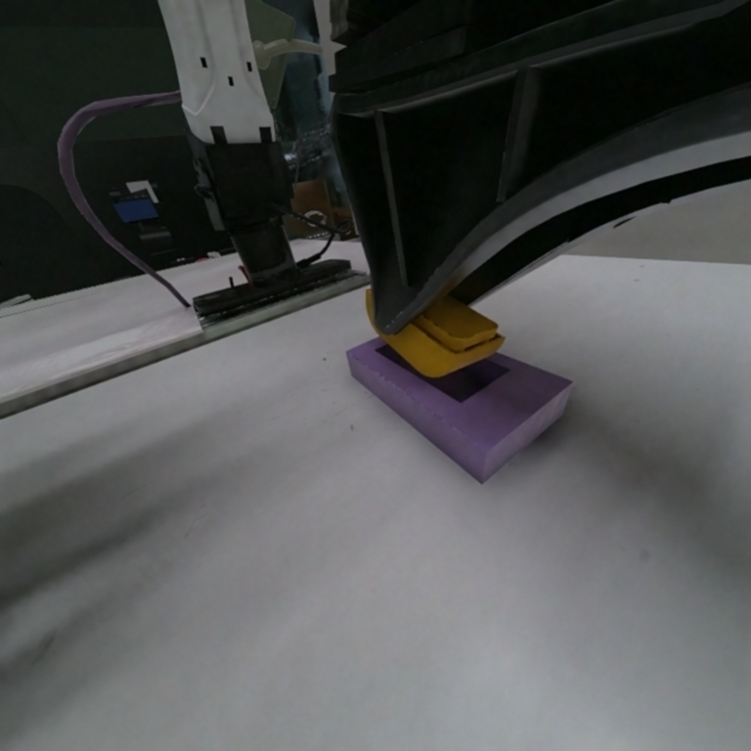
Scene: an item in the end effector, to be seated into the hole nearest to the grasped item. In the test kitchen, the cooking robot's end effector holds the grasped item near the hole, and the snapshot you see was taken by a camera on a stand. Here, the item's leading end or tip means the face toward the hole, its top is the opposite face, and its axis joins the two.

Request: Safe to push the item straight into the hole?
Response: Not yet. Tilt the item's top 15° left and 5° farther from the camera, pivoting on its leading end. Shift the item 6.3 mm right and 3.0 mm closer to the camera. Then push it straight in.
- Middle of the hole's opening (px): (434, 358)
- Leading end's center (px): (421, 344)
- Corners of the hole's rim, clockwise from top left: (373, 350), (416, 330), (511, 369), (460, 403)
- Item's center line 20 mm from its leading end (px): (430, 309)
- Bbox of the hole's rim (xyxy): [373, 330, 511, 403]
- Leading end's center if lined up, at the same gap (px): (433, 346)
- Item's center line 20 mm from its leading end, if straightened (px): (418, 307)
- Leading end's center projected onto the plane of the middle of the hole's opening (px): (421, 356)
